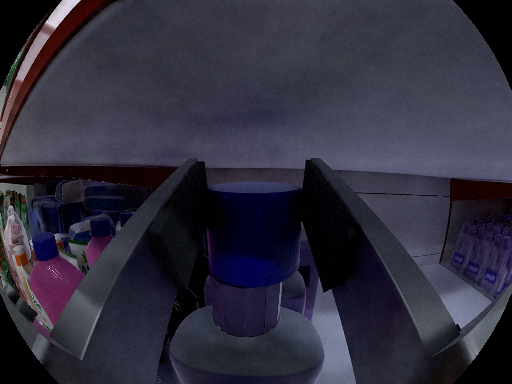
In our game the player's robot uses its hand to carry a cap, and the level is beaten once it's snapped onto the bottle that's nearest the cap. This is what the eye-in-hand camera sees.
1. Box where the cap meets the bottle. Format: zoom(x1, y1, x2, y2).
zoom(200, 150, 350, 300)
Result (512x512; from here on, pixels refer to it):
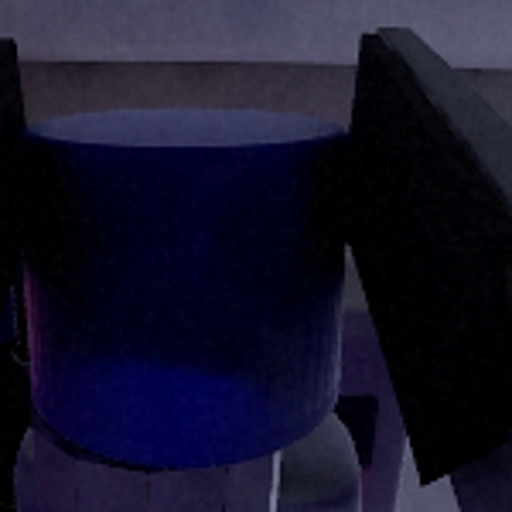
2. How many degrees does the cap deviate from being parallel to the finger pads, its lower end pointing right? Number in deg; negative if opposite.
0
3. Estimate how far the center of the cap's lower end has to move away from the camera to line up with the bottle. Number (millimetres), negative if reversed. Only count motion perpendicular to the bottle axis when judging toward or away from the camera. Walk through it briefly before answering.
Lower end at [184, 379], bottle at [154, 402]
Gap along the axis ≈ 3.2 mm
Pushed straight on, it lands at [184, 400]
Its miss has a component of 2.4 px away from the camera
Scale that way ≈ 3.49 px/mm
Offset = 2.4 / 3.49 = 0.7 mm
Final answer: -0.7
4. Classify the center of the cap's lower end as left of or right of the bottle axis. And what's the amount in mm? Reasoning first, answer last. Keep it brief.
Lower end at [184, 379], bottle at [154, 402]
Gap along the axis ≈ 3.2 mm
Pushed straight on, it lands at [184, 400]
Its miss has a component of 29.8 px right
Scale that way ≈ 7.72 px/mm
Offset = 29.8 / 7.72 = 3.9 mm
Final answer: right, 3.9 mm
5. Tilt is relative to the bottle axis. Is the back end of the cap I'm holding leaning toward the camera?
Yes.
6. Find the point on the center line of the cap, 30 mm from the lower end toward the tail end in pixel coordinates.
[184, 148]
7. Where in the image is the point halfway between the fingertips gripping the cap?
[185, 123]
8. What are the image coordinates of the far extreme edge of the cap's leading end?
[182, 318]
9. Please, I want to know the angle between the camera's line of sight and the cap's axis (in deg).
61°
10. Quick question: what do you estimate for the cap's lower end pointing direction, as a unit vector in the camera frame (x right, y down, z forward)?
[0.00, 0.99, 0.15]
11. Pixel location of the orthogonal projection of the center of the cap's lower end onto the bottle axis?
[154, 381]
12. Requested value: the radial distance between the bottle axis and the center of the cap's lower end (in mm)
3.9 mm
